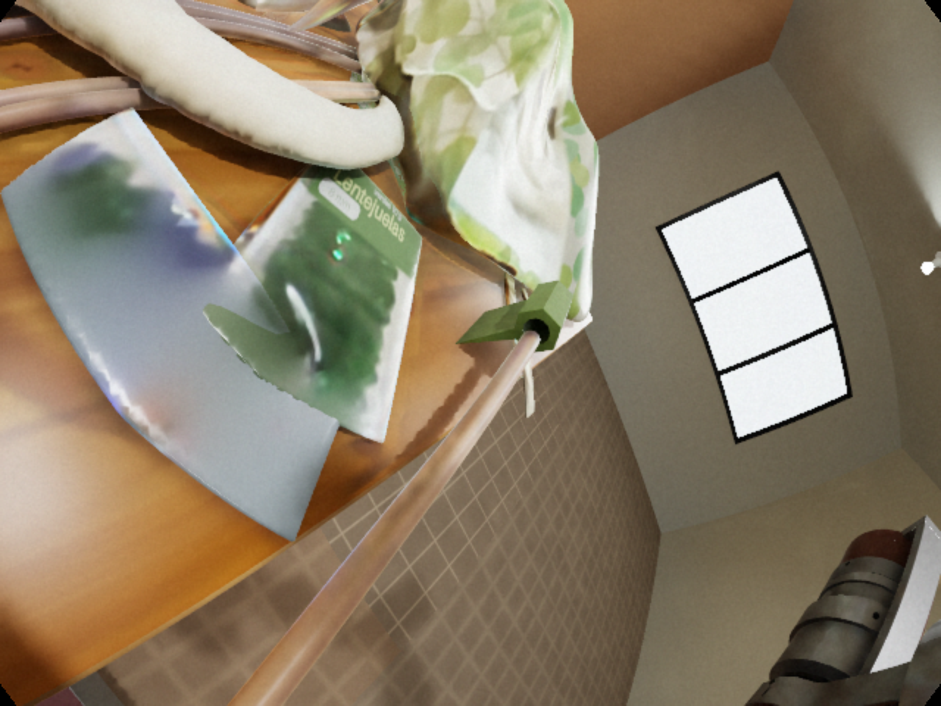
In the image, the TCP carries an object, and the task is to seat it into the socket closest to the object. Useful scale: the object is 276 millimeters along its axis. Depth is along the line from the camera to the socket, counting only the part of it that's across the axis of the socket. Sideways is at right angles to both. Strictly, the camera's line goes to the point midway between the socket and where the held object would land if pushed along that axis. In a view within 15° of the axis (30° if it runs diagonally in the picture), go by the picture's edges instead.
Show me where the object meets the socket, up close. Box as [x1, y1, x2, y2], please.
[460, 270, 610, 420]
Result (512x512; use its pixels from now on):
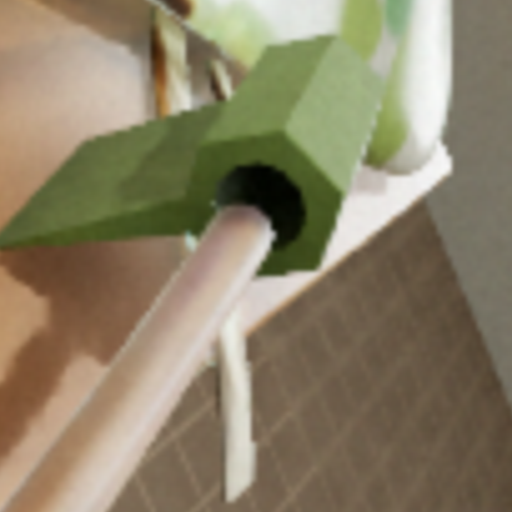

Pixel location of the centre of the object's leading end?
[243, 230]

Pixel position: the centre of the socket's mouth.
[259, 208]

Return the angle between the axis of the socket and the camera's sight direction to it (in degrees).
25.9 degrees

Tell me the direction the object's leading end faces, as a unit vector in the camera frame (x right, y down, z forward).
[0.41, -0.46, 0.79]

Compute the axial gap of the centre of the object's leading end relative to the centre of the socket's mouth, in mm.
4.3 mm

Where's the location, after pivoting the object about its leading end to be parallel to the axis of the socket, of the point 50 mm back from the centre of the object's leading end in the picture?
[146, 408]

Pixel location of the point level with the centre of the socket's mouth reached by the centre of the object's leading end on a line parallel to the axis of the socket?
[250, 219]

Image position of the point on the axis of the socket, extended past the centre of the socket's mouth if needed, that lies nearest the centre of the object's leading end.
[253, 220]

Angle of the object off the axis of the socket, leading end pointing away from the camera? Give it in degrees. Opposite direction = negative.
-3.7

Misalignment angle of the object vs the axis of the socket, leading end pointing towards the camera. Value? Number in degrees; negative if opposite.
3.7

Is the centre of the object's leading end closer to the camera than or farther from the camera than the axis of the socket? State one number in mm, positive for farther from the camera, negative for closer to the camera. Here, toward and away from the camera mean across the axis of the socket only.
2.3

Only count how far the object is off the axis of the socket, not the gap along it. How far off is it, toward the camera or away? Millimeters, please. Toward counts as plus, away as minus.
-2.3 mm
